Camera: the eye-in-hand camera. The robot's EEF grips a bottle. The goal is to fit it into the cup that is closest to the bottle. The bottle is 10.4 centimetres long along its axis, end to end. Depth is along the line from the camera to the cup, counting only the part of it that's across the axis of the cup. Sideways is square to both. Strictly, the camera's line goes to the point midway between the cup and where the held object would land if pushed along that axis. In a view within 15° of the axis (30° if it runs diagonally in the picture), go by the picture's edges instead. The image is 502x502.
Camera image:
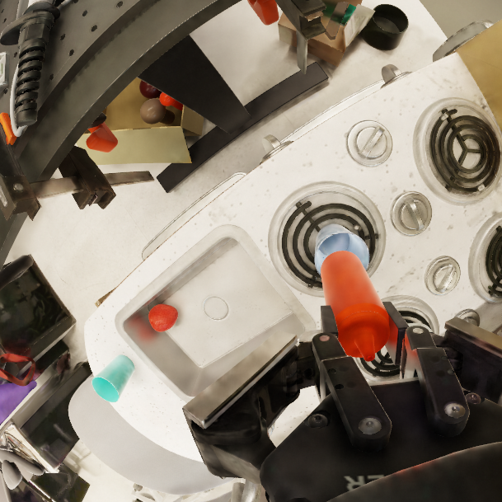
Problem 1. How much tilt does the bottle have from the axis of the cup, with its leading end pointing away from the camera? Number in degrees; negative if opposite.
-4

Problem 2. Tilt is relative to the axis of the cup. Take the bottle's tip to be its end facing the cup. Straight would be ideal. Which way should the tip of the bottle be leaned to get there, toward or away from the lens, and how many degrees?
Away from the lens, 4°

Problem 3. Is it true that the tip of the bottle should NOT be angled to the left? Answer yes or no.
no

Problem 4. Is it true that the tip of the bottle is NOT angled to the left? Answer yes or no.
yes
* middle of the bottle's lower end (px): [341, 269]
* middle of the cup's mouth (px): [342, 259]
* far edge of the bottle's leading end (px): [350, 285]
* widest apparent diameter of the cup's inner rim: 53 px
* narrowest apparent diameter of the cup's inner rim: 50 px
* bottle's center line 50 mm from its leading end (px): [351, 301]
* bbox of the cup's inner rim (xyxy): [315, 233, 368, 284]
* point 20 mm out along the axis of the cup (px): [346, 266]
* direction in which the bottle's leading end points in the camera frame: [-0.02, -0.40, 0.92]

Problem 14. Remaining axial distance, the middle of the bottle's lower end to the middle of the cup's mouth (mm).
Can't tell exactly at this size: roughly 13 to 39 mm. A closer look would settle it.
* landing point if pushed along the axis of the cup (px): [337, 261]
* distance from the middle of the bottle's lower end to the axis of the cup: 4.9 mm
